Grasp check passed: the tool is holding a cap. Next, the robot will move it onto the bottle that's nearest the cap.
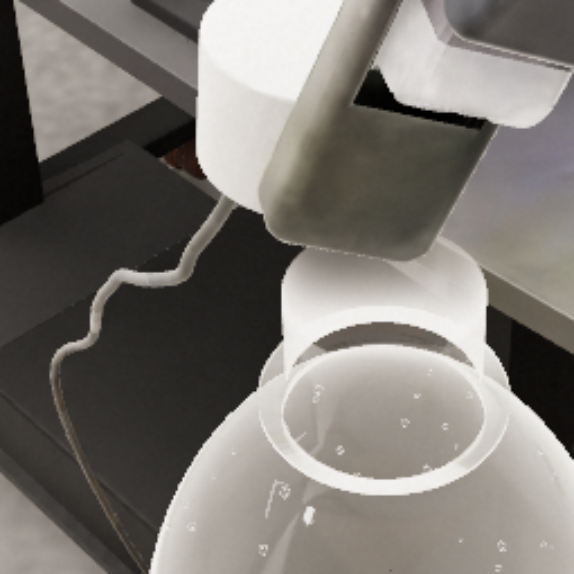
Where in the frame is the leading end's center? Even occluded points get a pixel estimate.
[313, 149]
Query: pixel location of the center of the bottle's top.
[383, 389]
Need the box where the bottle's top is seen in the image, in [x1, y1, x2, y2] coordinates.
[257, 302, 510, 484]
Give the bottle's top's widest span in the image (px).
253 px
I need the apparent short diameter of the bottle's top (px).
181 px
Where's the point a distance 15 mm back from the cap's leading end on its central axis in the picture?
[321, 50]
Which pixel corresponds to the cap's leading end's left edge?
[196, 143]
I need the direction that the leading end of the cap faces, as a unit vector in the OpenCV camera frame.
[-0.04, 0.77, 0.64]
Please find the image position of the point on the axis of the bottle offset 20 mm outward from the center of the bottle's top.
[383, 276]
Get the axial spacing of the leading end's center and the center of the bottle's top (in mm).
30.1 mm
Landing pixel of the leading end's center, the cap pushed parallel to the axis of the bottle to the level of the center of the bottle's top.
[318, 322]
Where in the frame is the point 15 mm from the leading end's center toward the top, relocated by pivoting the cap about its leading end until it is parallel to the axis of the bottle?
[310, 51]
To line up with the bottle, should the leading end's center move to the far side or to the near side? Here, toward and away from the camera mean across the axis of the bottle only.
Near side
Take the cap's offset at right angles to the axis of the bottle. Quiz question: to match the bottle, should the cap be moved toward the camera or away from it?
Toward it
